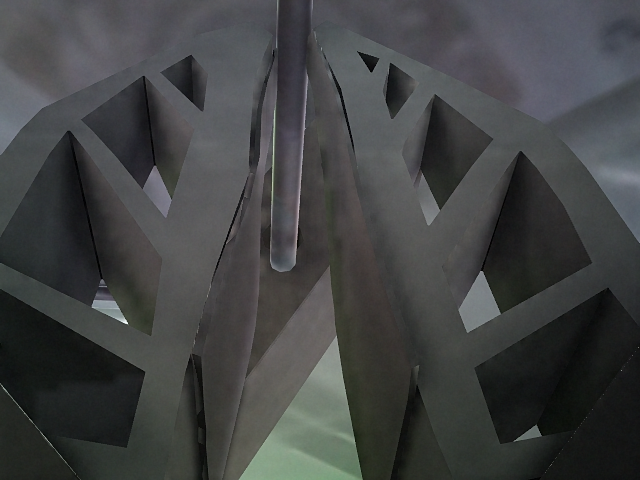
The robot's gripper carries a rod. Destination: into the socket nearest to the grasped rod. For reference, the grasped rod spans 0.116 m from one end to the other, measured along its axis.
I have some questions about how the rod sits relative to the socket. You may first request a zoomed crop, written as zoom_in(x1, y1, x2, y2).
zoom_in(170, 130, 380, 340)
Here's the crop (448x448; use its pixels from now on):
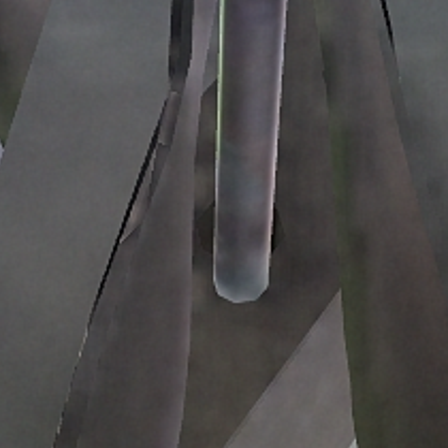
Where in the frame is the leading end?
(240, 282)
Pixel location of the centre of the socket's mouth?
(240, 229)
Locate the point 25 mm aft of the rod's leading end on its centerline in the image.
(250, 61)
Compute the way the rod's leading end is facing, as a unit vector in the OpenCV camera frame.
[-0.07, 0.69, 0.72]
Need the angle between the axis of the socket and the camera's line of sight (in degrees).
37 deg
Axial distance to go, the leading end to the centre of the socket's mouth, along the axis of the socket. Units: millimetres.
1 mm
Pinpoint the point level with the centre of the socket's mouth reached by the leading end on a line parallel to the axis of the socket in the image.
(240, 291)
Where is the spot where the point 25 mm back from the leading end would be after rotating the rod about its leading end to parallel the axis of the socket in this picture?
(250, 88)
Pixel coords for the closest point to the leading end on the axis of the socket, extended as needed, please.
(241, 220)
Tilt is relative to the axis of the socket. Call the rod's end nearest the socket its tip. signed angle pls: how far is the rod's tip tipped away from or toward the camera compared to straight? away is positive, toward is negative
-7°
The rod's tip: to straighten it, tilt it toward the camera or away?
Away, by 7°.
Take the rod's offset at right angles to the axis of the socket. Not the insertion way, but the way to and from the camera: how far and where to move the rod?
7 mm farther from the camera
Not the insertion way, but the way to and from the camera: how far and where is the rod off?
7 mm too close to the camera
